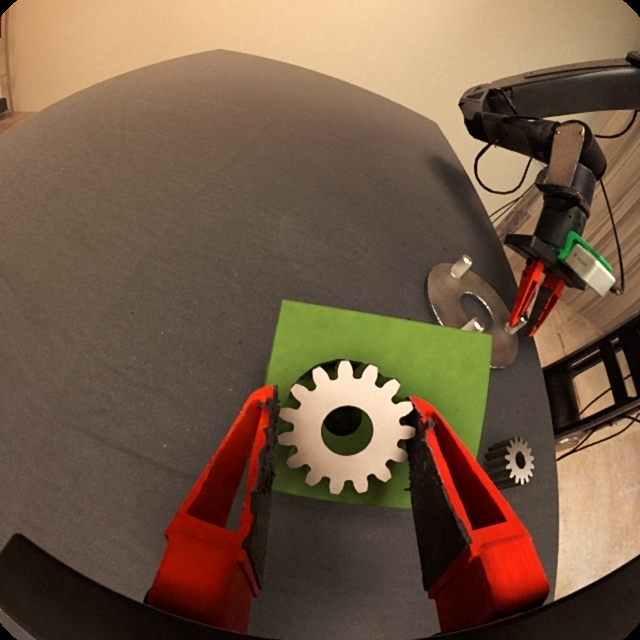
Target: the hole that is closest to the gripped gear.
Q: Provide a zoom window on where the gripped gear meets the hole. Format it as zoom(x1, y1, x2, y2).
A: zoom(200, 330, 440, 570)
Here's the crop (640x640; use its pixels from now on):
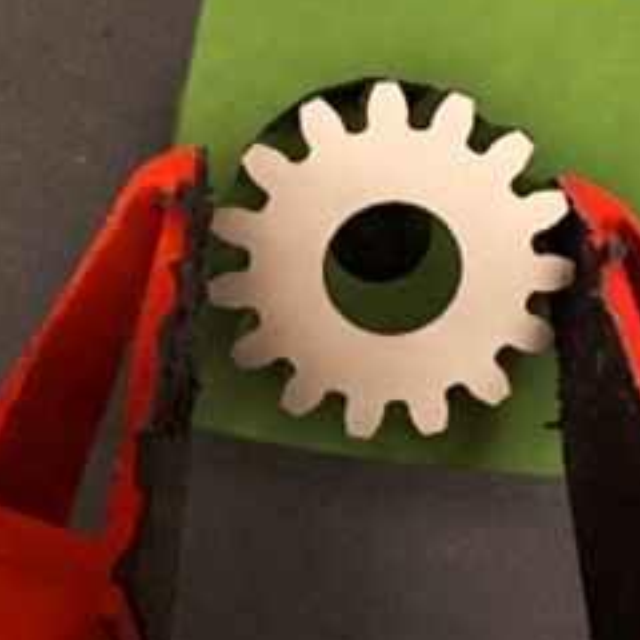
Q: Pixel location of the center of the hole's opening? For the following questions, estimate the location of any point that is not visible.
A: (378, 227)
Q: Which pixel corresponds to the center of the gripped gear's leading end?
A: (379, 231)
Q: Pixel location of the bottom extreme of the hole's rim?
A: (377, 372)
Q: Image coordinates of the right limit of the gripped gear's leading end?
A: (526, 226)
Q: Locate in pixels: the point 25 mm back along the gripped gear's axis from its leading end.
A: (392, 268)
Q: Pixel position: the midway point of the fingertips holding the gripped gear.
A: (387, 210)
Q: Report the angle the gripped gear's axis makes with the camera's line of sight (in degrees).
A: 10.2°
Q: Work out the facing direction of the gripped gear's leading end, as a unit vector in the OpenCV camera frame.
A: [0.01, 0.15, 0.99]
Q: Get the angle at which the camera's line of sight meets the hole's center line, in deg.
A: 6.6°
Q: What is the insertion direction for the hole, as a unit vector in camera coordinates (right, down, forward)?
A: [0.03, 0.21, 0.98]
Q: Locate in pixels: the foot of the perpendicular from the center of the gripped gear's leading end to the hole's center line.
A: (378, 229)
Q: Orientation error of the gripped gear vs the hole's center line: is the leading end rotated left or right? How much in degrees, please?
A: Left, 0.8°
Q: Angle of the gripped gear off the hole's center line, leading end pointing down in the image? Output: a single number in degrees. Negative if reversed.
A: -3.2
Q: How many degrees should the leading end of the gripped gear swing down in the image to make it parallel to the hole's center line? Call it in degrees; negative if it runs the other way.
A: +3.2
